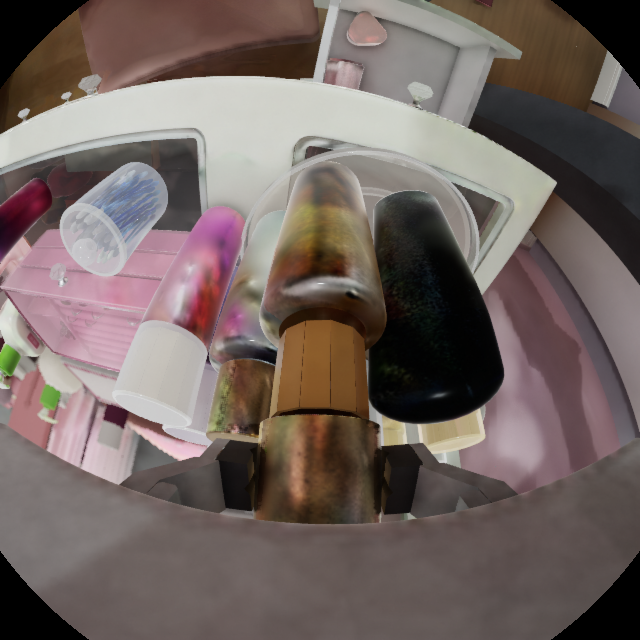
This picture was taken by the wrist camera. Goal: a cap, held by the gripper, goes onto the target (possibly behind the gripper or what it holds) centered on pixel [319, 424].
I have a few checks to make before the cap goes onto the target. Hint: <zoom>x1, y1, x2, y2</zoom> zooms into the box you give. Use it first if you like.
<zoom>240, 390, 430, 580</zoom>
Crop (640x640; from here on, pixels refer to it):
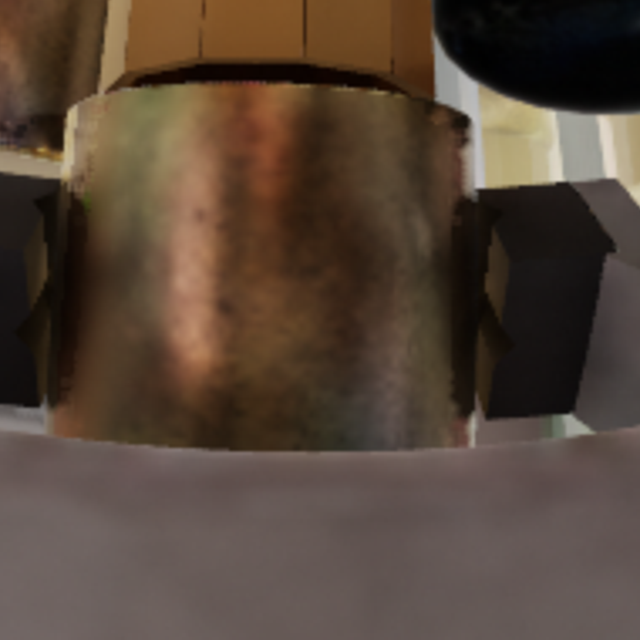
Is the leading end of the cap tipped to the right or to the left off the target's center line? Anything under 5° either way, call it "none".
none
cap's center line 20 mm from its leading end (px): (264, 330)
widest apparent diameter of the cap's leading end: 406 px
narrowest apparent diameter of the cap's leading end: 83 px
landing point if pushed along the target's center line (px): (271, 111)
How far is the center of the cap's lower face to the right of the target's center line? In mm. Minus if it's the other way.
0
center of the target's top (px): (268, 115)
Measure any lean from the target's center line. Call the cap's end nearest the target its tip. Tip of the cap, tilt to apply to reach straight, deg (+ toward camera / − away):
-5°
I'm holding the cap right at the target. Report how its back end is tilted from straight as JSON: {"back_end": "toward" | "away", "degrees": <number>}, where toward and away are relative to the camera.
{"back_end": "away", "degrees": 5}
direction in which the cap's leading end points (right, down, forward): [0.03, -0.82, 0.57]
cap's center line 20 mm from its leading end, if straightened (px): (266, 329)
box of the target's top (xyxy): [100, 57, 435, 156]
